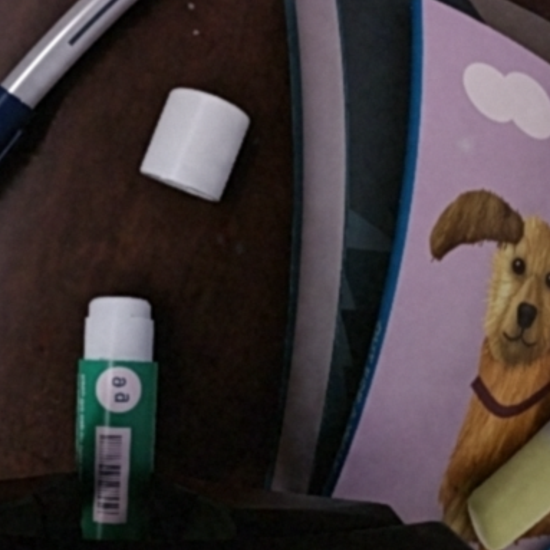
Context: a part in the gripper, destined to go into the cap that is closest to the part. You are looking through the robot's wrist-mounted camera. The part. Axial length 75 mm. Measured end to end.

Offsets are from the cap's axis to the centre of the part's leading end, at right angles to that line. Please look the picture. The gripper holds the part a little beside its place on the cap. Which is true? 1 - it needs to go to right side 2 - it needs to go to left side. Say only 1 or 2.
1
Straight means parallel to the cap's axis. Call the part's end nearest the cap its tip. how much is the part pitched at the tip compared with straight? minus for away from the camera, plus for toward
-21.3°
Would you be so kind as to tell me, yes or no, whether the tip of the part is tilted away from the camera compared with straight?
Yes
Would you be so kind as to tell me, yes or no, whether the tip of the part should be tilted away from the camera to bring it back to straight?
No
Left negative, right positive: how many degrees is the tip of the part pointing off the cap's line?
-19.0°
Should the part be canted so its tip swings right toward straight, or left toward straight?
Right
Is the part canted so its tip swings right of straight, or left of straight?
Left
